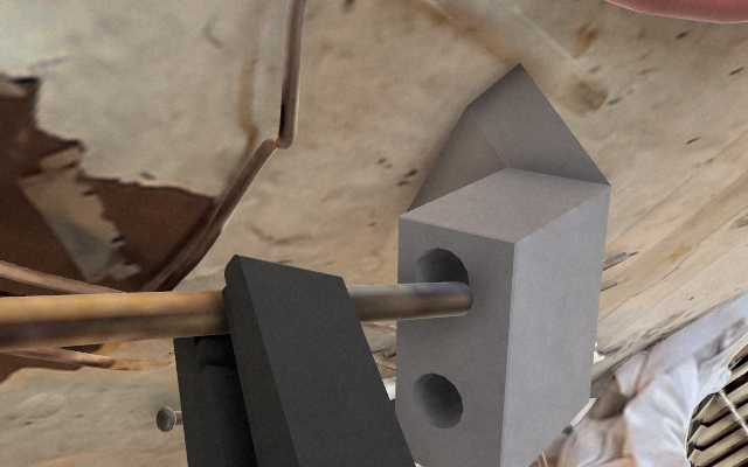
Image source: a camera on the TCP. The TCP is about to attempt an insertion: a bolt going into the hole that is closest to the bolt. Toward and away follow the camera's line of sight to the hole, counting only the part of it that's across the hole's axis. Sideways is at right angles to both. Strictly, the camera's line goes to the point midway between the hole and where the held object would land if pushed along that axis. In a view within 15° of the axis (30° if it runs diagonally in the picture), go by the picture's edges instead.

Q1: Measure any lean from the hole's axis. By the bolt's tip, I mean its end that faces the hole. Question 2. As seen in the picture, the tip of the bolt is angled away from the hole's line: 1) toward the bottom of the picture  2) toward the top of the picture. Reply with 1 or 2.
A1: 1
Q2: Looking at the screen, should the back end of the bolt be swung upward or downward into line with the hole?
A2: downward
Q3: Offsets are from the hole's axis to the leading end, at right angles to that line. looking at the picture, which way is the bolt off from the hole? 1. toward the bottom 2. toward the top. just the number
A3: 1
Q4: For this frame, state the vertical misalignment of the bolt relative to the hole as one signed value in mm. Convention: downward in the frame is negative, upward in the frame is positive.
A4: -4.8 mm
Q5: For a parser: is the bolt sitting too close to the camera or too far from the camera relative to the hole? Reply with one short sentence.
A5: It is too close to the camera.
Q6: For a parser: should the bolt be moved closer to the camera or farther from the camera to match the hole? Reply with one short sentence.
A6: It should be moved farther from the camera.
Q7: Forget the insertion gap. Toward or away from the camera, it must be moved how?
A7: Away from the camera
